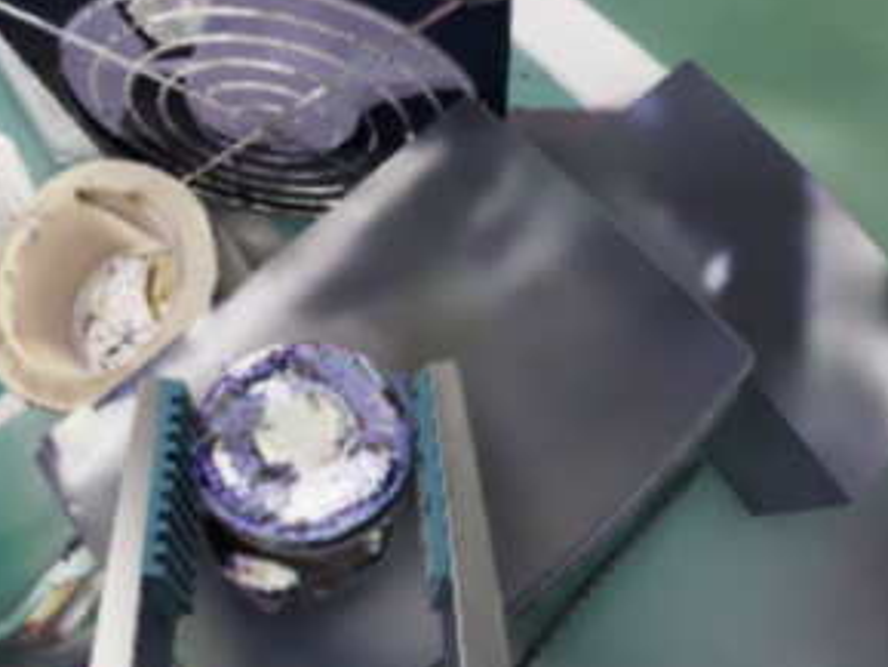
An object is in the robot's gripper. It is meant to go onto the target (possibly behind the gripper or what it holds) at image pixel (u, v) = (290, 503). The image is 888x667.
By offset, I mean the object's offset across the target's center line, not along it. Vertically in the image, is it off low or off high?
High
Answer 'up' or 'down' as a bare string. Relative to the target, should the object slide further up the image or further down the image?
down
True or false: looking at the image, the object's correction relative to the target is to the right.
False
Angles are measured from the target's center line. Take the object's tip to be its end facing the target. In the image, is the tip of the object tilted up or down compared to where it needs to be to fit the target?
down
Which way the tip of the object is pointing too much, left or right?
It points too much to the left.
